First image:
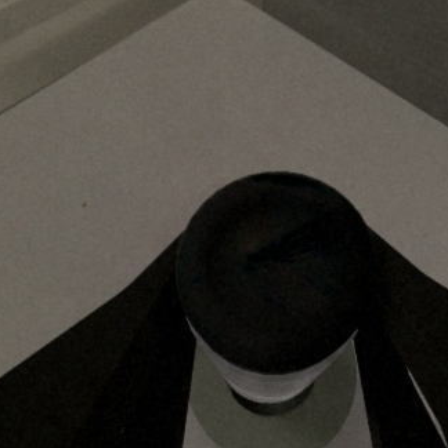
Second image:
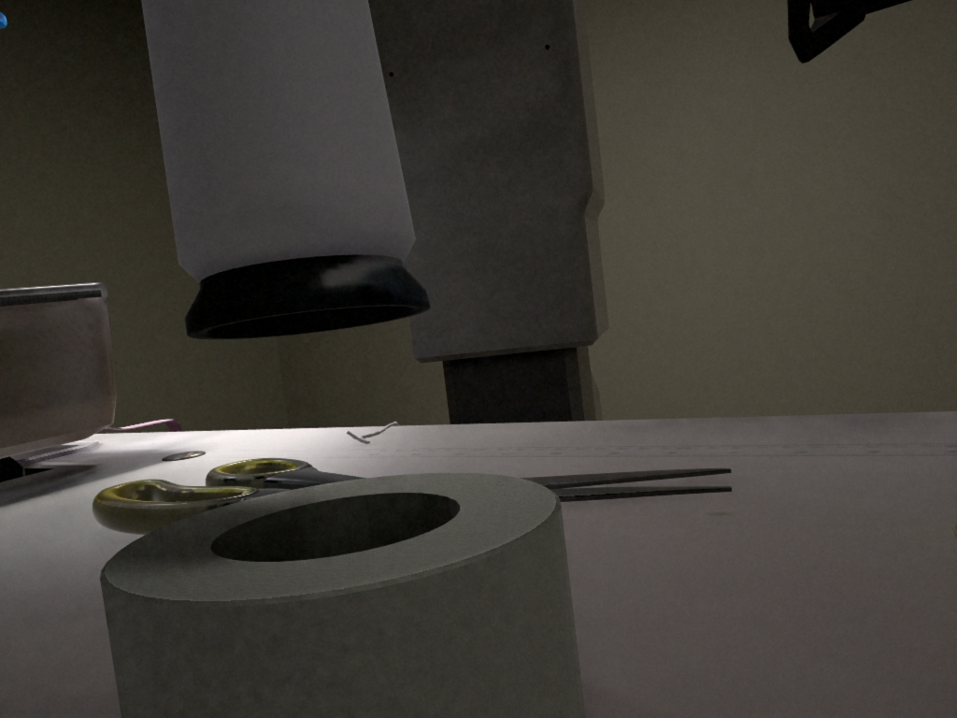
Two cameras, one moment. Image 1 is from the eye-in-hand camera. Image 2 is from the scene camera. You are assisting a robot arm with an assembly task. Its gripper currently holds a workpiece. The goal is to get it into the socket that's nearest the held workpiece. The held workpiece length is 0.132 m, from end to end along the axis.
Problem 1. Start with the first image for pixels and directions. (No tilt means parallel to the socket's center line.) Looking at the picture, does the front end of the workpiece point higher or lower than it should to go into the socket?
higher
